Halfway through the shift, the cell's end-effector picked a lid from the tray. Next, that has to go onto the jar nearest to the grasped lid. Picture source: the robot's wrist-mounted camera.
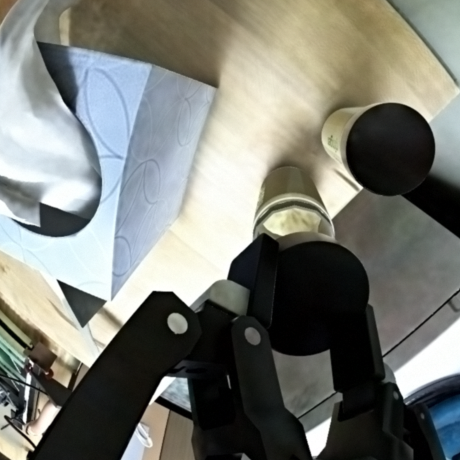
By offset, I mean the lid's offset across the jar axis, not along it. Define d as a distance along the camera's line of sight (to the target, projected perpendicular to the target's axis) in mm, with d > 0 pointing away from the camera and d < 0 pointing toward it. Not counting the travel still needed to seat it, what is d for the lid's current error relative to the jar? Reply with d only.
2.9

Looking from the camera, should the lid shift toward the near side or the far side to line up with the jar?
Near side

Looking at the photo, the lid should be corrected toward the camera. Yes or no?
Yes

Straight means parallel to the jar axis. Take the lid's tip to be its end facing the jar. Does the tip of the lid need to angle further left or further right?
Further right

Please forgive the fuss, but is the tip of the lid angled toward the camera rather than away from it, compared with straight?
No

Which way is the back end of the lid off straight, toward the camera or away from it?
Toward the camera, by 5°.

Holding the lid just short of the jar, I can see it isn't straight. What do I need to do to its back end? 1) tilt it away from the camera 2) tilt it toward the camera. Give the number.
1
